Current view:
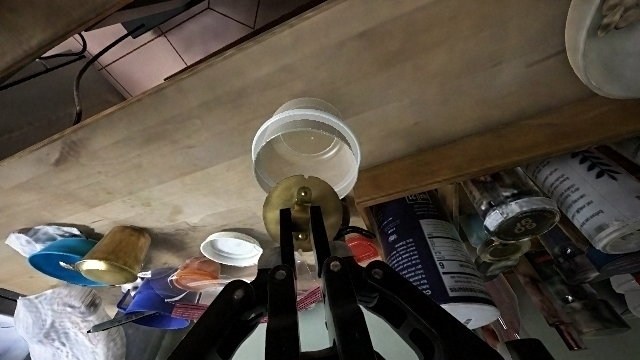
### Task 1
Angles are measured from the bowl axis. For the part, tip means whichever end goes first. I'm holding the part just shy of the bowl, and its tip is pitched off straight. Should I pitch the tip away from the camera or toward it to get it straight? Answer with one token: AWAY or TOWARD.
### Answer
TOWARD
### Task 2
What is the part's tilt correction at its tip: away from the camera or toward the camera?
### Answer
The tip needs 37° toward the camera.
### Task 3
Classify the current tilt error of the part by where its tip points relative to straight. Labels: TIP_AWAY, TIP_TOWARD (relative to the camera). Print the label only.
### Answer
TIP_AWAY
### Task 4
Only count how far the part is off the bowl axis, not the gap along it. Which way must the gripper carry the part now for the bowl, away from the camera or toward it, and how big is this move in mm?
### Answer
Toward the camera, 10.5 mm.
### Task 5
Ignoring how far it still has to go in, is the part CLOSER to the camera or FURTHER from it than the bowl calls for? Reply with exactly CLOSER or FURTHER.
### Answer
FURTHER
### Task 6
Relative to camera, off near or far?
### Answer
Far
